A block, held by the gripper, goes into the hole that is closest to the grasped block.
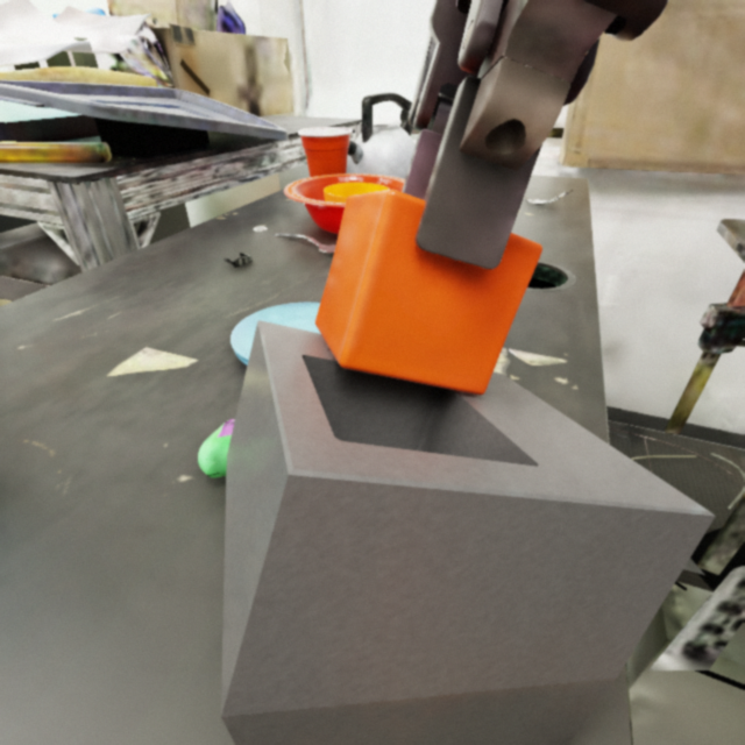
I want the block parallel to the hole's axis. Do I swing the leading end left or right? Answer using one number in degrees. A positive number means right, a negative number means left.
0
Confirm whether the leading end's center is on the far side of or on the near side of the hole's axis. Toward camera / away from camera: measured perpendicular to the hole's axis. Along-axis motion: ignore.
Far side
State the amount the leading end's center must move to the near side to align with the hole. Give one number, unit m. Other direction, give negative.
0.0375
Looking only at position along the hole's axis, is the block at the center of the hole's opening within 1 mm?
Yes
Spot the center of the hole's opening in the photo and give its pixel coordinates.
x=406, y=403
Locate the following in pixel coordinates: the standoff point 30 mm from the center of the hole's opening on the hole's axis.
x=447, y=284
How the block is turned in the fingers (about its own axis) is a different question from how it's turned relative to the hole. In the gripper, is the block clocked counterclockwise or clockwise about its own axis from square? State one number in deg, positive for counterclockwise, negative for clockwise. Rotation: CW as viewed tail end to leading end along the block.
12
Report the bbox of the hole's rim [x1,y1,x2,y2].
[299, 353, 541, 467]
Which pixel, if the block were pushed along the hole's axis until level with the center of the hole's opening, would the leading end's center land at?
x=390, y=359
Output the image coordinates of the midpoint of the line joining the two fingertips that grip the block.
x=430, y=261
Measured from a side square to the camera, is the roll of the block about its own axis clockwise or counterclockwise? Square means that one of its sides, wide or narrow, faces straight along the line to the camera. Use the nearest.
Counterclockwise
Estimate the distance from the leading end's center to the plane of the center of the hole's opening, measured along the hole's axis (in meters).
0.0007 m
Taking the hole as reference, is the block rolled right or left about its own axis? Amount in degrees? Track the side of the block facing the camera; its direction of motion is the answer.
Left, 1°
